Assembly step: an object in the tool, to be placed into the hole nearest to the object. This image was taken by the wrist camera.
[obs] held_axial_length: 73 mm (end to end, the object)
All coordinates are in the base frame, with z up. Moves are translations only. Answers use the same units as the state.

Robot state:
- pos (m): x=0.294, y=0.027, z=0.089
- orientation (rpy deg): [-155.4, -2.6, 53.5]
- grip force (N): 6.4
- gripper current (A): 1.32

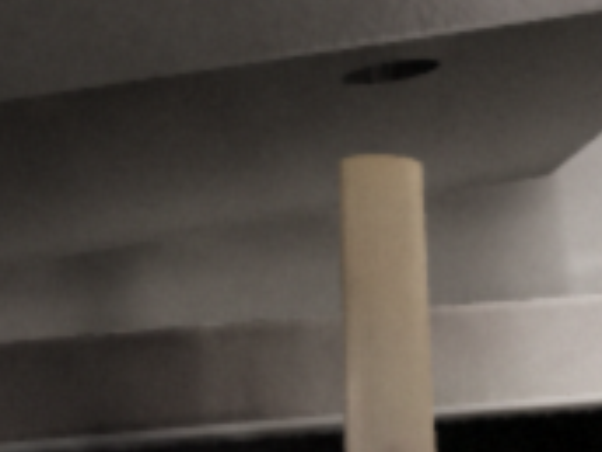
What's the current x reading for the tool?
0.294
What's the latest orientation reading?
[-155.4, -2.6, 53.5]
